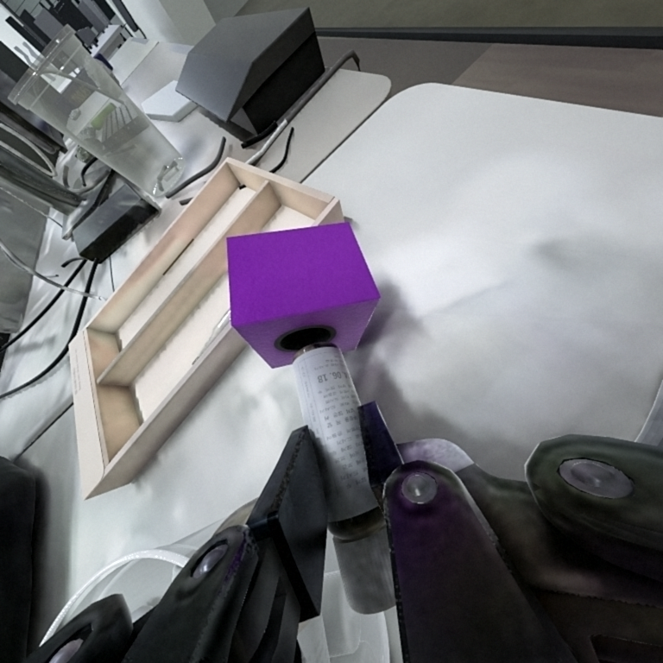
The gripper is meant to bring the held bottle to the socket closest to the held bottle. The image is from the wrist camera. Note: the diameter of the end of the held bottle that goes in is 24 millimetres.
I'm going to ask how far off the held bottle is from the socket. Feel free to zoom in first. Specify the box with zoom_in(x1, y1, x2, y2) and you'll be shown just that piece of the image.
zoom_in(170, 283, 550, 663)
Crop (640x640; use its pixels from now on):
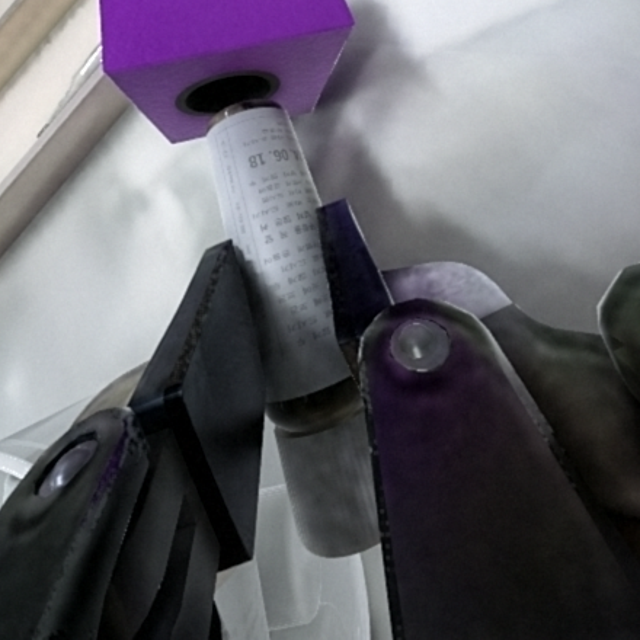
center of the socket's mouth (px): (229, 95)
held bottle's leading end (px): (245, 119)
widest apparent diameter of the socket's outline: 88 px
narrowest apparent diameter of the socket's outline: 33 px
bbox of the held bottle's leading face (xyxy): [204, 96, 284, 139]
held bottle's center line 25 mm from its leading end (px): (270, 205)
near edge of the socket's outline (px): (224, 77)
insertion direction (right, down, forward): [-0.25, -0.89, 0.39]
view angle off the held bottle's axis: 63.0°
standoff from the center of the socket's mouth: 8 mm
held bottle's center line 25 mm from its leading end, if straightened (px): (266, 209)
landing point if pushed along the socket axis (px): (239, 95)

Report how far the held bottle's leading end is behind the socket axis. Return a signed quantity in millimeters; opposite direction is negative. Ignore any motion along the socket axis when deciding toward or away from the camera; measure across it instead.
2

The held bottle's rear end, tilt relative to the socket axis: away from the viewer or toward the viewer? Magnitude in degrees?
9.3° toward

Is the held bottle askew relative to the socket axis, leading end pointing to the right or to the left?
left
